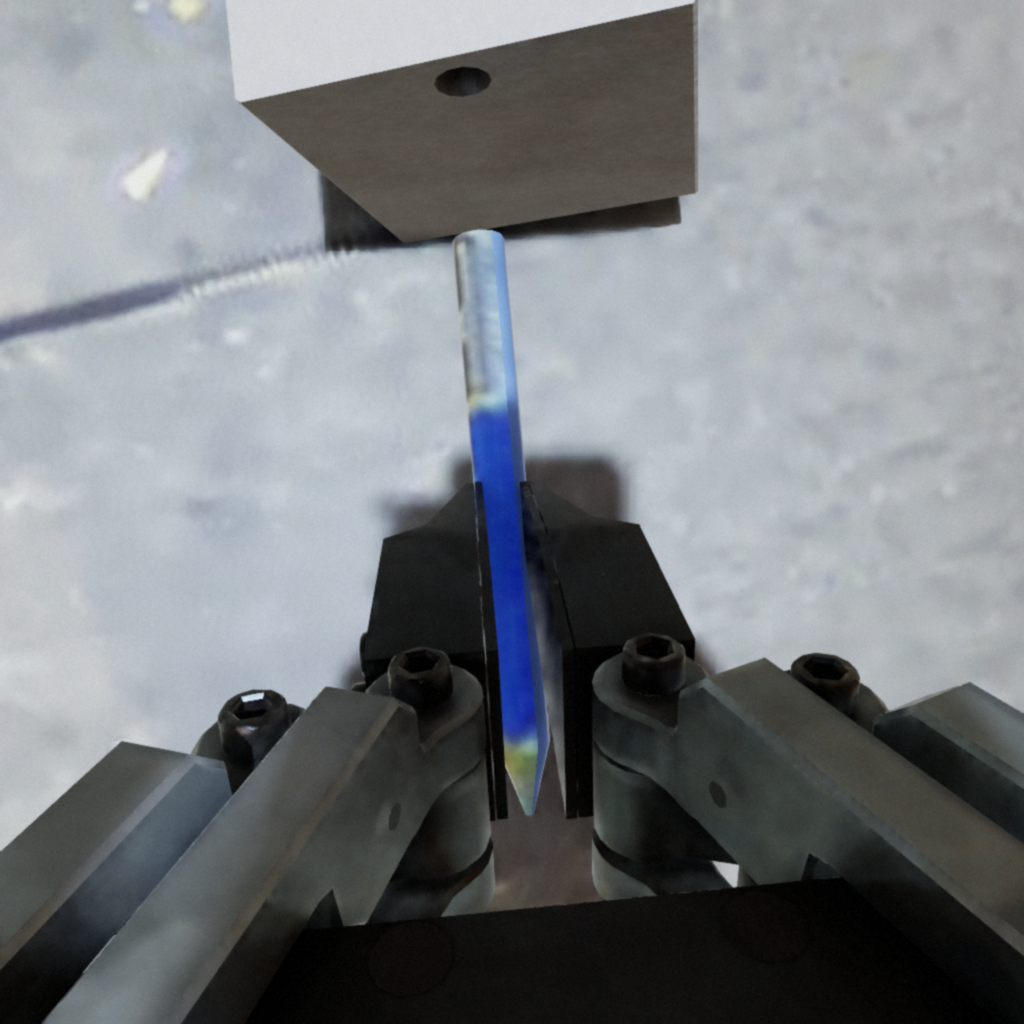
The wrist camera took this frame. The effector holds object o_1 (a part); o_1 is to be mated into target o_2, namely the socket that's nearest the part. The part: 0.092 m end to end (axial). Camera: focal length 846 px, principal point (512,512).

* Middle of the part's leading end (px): (478,240)
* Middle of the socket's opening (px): (462,82)
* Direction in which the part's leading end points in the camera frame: [-0.09, -0.99, 0.07]
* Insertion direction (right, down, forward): [-0.10, -1.00, 0.00]
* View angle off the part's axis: 68°
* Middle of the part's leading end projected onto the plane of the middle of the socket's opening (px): (463,87)
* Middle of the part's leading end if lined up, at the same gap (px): (477,236)
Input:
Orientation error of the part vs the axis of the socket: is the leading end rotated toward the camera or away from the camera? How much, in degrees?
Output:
4° away
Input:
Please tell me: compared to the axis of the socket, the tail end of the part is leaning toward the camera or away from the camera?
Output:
Toward
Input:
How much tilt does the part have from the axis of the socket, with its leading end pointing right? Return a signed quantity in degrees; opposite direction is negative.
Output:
0
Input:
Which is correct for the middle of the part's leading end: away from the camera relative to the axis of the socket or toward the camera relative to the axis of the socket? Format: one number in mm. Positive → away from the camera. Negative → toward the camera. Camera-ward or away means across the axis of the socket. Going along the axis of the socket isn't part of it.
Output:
2
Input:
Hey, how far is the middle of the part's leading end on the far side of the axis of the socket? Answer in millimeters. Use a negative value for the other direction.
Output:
2
